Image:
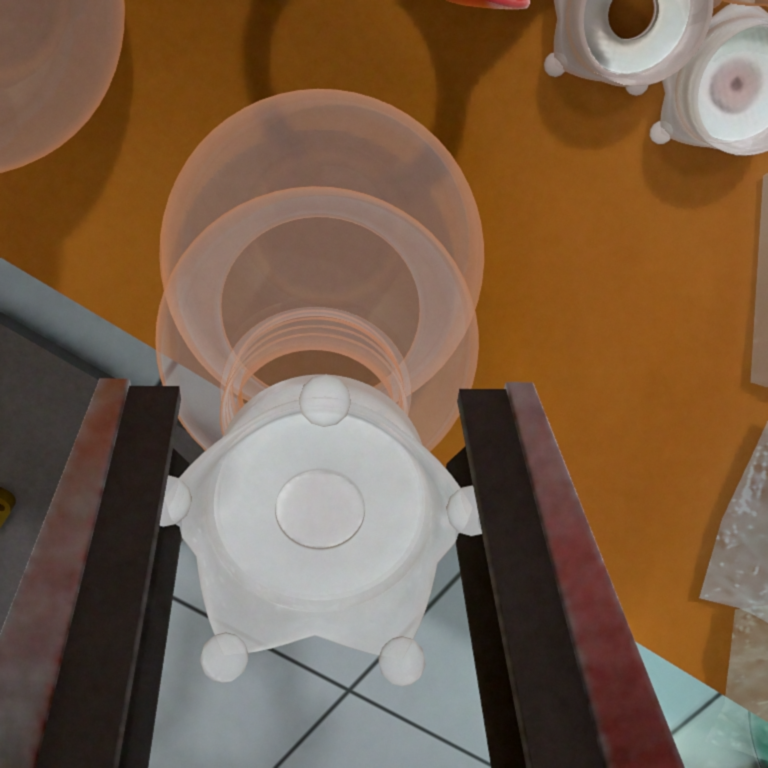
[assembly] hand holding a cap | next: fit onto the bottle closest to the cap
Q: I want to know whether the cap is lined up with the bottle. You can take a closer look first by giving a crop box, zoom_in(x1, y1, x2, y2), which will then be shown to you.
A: zoom_in(140, 330, 520, 710)
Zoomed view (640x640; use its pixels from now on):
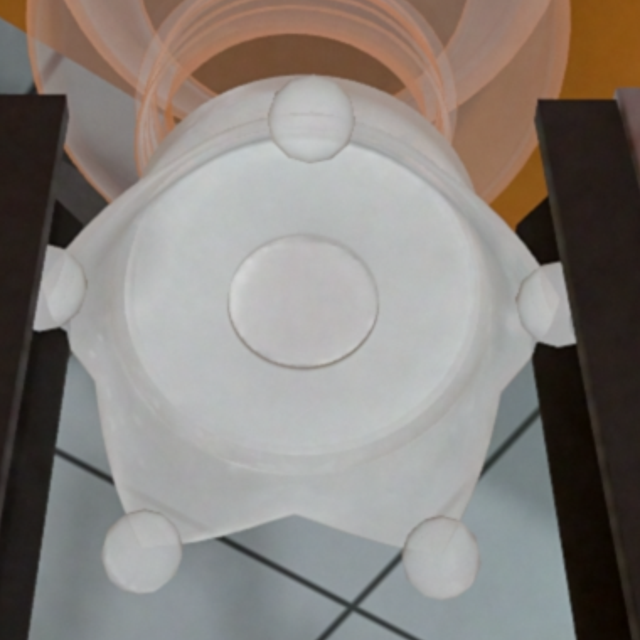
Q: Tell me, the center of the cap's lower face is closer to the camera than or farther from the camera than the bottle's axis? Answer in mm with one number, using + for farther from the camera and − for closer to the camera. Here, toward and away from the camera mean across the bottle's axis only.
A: 1.9
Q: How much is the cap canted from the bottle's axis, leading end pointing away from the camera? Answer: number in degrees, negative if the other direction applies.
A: 9
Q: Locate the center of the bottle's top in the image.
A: [292, 158]
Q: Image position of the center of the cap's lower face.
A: [306, 243]
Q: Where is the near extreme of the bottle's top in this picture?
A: [298, 14]
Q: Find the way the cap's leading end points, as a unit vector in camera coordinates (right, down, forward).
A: [-0.05, -0.30, 0.95]
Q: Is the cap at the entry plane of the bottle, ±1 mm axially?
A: no
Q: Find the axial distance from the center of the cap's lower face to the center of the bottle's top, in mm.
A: 15.7 mm
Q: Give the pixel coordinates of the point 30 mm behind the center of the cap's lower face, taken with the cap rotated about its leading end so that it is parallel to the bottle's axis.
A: [299, 423]
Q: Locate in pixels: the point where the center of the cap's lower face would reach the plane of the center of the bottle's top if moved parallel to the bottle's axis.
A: [308, 173]
